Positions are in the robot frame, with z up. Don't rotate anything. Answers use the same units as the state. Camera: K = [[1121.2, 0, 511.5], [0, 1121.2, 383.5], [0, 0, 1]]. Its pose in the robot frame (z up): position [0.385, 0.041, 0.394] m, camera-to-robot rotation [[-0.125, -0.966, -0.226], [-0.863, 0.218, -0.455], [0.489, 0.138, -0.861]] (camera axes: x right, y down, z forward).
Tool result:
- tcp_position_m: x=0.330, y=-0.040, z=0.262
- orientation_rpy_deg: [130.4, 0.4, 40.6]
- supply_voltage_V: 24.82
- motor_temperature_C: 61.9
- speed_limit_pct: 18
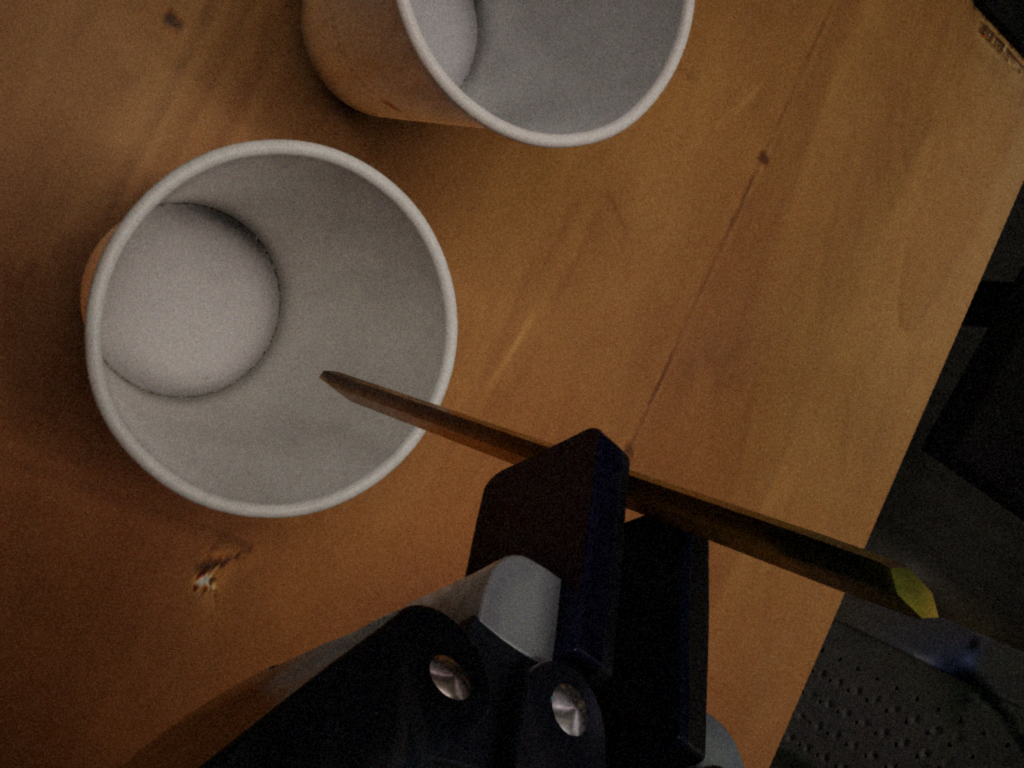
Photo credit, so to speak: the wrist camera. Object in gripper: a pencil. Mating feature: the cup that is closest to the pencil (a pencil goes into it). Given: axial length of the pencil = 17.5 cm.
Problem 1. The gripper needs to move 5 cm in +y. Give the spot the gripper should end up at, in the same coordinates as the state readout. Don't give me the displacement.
x=0.330, y=0.010, z=0.262
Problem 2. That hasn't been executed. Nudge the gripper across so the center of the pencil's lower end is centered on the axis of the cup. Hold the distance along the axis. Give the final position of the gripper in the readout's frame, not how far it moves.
x=0.342, y=-0.034, z=0.262
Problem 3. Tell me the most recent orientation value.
[130.4, 0.4, 40.6]
